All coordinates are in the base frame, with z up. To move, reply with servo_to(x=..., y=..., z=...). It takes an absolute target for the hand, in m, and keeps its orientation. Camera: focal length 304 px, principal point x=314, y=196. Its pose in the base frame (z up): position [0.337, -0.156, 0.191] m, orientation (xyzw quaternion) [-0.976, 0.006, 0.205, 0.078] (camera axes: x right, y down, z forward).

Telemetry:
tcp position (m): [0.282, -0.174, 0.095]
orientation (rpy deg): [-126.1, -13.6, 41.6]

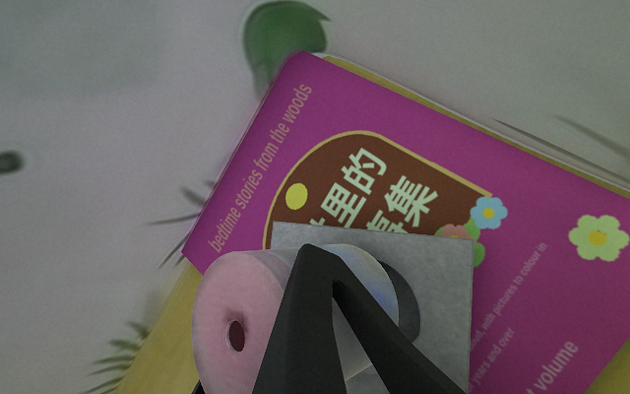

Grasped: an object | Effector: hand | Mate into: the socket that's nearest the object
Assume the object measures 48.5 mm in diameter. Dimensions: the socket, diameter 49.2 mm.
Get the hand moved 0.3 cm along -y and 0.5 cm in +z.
servo_to(x=0.282, y=-0.177, z=0.100)

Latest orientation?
[-126.1, -13.6, 41.6]

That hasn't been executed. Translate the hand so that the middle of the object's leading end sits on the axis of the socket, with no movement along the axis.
servo_to(x=0.286, y=-0.180, z=0.095)
